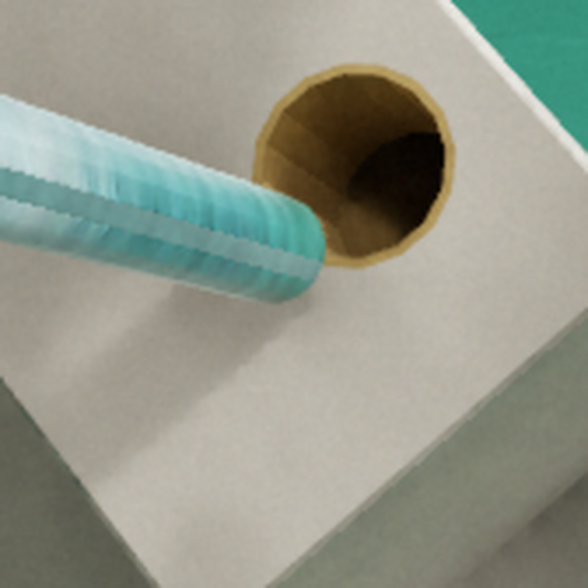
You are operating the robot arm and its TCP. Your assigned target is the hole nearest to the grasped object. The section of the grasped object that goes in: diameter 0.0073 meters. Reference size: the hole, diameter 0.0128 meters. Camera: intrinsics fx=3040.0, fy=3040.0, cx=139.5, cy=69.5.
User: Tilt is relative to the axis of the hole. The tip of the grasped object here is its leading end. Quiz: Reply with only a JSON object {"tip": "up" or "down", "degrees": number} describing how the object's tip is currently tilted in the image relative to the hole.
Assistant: {"tip": "up", "degrees": 4.1}
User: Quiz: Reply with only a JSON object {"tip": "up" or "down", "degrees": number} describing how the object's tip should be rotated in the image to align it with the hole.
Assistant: {"tip": "down", "degrees": 4.1}
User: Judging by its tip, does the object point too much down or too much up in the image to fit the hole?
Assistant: up
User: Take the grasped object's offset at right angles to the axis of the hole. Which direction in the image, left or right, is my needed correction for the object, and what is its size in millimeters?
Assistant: Right, 5 mm
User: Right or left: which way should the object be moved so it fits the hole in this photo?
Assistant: right
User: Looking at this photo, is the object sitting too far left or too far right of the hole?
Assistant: It's sitting too far left.
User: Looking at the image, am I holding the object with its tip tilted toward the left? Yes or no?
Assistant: No
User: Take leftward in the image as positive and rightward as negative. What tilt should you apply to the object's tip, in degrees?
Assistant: 1.5°
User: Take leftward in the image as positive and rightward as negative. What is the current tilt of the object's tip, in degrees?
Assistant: -1.5°
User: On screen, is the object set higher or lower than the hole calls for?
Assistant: lower
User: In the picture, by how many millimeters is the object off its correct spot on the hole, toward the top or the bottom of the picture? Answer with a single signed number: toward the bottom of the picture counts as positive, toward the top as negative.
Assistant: +6 mm
